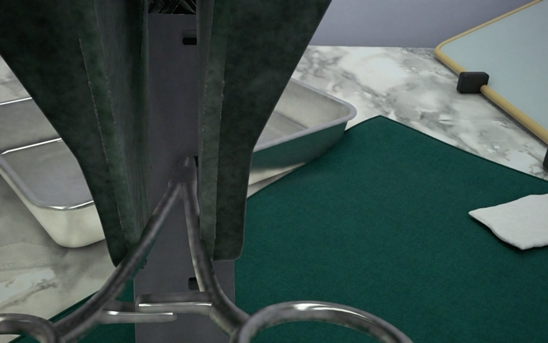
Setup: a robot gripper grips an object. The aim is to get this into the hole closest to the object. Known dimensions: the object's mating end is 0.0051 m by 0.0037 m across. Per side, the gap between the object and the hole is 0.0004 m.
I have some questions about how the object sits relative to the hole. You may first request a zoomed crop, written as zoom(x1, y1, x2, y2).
zoom(120, 110, 220, 210)
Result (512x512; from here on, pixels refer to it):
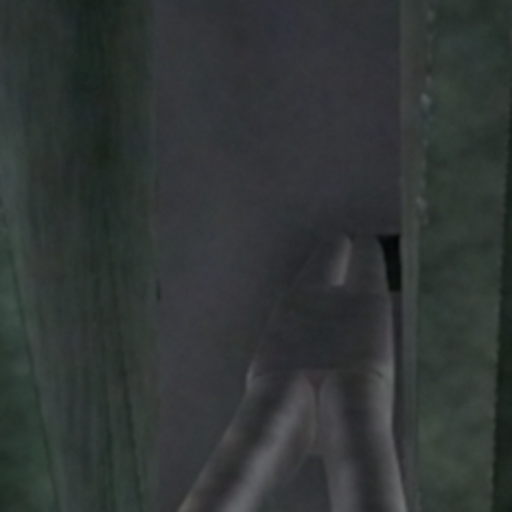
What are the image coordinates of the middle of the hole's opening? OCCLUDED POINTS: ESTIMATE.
(378, 268)
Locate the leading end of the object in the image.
(352, 248)
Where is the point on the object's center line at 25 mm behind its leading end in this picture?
(329, 347)
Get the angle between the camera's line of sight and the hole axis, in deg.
3
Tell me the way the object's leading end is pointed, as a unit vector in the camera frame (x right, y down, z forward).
[-0.10, -0.24, 0.97]
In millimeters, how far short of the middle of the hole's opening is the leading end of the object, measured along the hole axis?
Unclear from nearly end-on: about 1 to 20 mm. A look from the side would settle it.
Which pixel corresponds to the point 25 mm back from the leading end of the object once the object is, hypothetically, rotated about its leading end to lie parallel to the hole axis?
(354, 267)
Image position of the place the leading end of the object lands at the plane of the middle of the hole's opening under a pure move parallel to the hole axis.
(352, 245)
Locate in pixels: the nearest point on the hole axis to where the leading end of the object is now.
(379, 271)
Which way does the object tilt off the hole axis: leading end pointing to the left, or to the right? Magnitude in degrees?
3° right
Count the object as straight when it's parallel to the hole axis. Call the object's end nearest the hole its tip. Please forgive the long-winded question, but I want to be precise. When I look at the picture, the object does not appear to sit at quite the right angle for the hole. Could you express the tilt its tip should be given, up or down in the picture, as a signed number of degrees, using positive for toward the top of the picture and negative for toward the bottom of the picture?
-10°
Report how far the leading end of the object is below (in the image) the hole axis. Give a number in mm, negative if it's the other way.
-1
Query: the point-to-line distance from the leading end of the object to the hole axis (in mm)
2
